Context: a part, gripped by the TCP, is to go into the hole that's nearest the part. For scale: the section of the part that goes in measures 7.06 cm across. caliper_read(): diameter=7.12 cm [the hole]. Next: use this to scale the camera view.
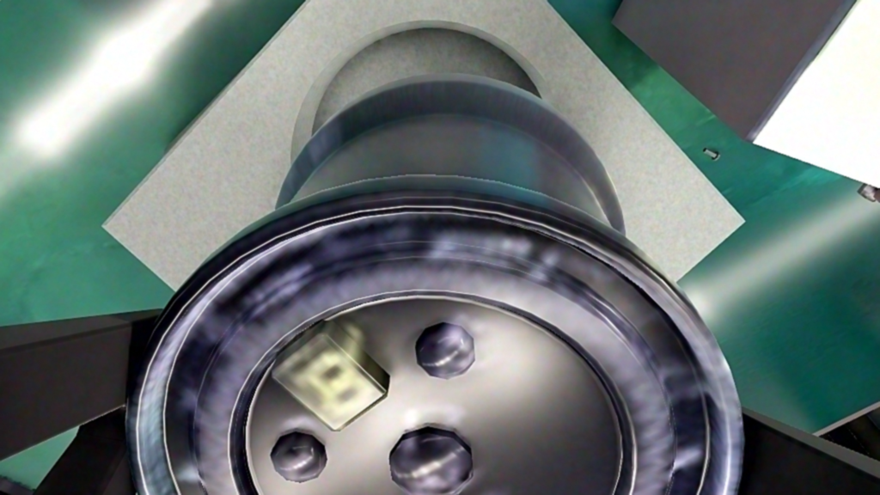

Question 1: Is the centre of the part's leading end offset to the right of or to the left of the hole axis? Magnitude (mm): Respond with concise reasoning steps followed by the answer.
Leading end at (448, 240), hole at (430, 166)
Gap along the axis ≈ 33.0 mm
Pushed straight in, it lands at (447, 210)
Its miss has a component of 17.5 px right
Scale that way ≈ 3.88 px/mm
Offset = 17.5 / 3.88 = 4.5 mm
=> right, 4.5 mm
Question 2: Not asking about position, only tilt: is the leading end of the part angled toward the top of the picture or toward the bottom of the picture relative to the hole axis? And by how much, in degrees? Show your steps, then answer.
Leading end at (448, 240)
50 mm back along its center line: (438, 374)
If it were straight, that would be at (450, 321)
The difference has a component of 55.0 px toward the bottom of the picture
At about 6.48 px/mm, that's 55.0 / 6.48 = 8.5 mm
Its back end leans asin(8.5 / 50) = 10° that way, so its leading end points toward the top of the picture
=> up, 10°
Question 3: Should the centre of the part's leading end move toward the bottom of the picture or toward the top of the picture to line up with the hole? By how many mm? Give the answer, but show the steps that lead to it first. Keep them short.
Leading end at (448, 240), hole at (430, 166)
Gap along the axis ≈ 33.0 mm
Pushed straight in, it lands at (447, 210)
Its miss has a component of 44.2 px toward the bottom of the picture
Scale that way ≈ 3.85 px/mm
Offset = 44.2 / 3.85 = 11.5 mm
=> up, 11.5 mm
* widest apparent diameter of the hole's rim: 280 px
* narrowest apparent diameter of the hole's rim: 277 px
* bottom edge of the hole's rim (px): (430, 299)
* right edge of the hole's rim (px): (569, 166)
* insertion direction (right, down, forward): [0.01, -0.24, 0.97]
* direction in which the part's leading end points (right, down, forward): [0.04, -0.40, 0.91]
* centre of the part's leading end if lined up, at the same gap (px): (427, 186)
